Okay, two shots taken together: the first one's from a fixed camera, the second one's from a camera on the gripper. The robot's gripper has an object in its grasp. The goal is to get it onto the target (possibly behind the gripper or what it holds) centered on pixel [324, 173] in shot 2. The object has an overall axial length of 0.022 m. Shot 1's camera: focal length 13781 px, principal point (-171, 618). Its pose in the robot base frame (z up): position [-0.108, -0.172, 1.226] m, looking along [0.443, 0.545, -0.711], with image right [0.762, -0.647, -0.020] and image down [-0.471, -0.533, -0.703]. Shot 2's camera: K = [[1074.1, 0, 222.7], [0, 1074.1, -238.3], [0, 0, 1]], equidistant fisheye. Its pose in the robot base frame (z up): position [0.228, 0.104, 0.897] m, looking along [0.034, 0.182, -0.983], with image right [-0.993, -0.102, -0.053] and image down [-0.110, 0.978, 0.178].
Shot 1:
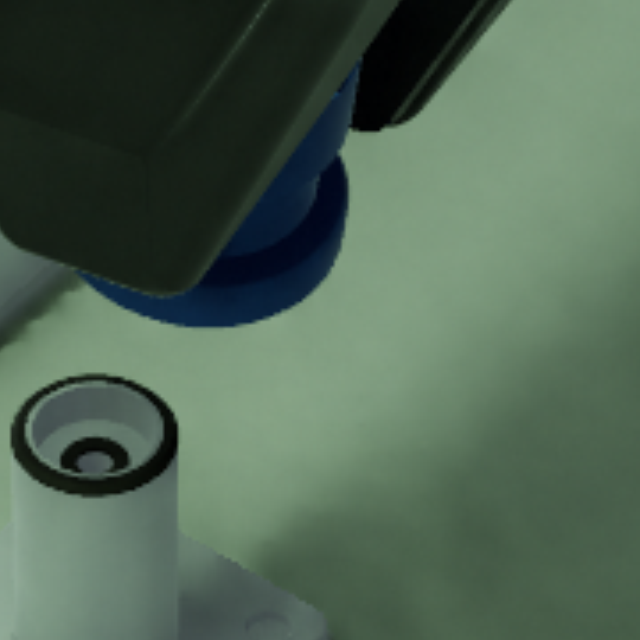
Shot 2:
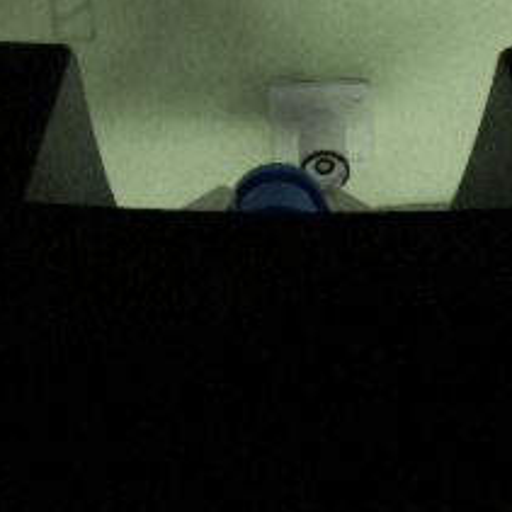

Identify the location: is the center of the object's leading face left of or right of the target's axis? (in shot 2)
left

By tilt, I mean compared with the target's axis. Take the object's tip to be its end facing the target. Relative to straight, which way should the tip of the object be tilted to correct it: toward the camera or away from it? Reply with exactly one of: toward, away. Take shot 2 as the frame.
toward

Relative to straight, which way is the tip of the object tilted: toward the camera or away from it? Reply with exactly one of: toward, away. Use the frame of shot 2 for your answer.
away
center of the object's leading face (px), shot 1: (195, 220)
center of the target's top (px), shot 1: (94, 429)
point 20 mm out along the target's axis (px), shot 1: (91, 136)
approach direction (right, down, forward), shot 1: [0.02, 0.70, 0.71]
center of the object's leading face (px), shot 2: (277, 203)
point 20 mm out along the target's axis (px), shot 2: (328, 243)
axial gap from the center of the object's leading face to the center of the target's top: 8.8 mm
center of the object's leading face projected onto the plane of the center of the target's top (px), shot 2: (277, 174)
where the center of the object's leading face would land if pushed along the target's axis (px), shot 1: (195, 347)

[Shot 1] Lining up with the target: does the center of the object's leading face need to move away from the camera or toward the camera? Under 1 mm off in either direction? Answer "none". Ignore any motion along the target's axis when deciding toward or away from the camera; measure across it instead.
toward

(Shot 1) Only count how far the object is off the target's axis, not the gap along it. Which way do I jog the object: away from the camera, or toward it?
toward
